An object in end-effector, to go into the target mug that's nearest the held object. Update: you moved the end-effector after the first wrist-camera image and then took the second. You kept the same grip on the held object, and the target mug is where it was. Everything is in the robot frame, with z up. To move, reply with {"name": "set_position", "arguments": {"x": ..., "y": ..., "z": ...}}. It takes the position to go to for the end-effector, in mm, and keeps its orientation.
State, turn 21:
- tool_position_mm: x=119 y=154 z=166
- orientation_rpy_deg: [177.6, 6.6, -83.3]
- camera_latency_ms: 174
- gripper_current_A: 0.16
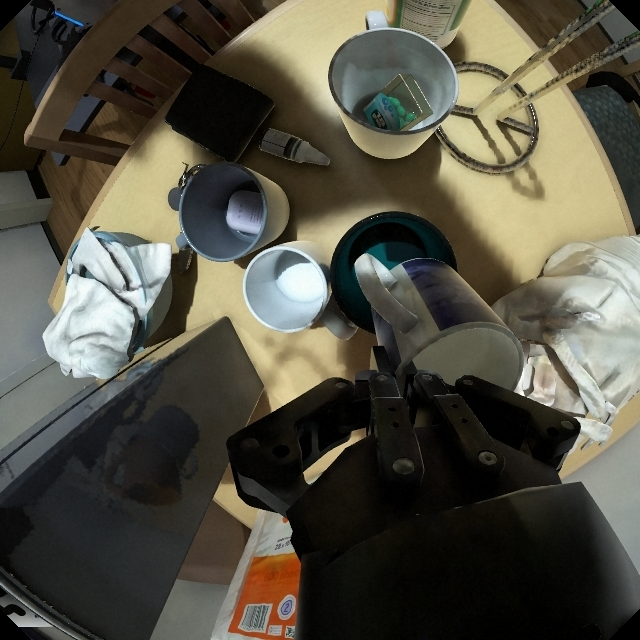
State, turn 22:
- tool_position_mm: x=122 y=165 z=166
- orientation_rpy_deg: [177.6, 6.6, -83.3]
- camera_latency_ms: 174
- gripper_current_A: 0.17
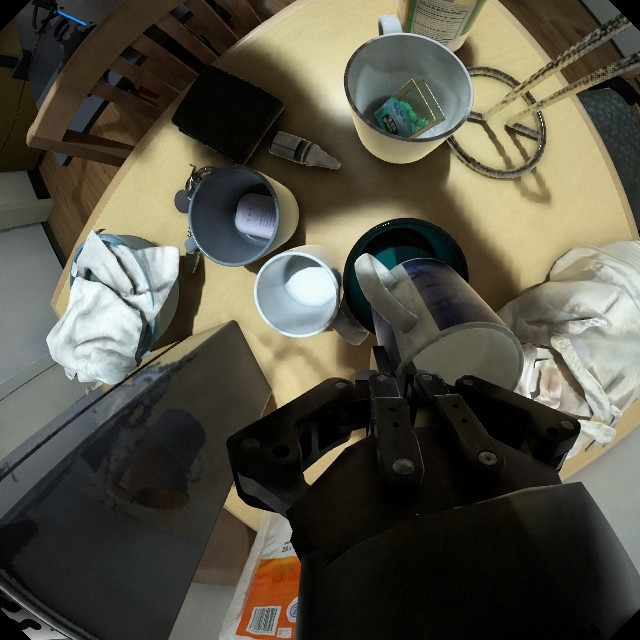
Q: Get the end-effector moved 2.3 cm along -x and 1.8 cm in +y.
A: {"name": "set_position", "arguments": {"x": 99, "y": 183, "z": 166}}

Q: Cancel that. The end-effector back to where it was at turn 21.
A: {"name": "set_position", "arguments": {"x": 119, "y": 154, "z": 166}}
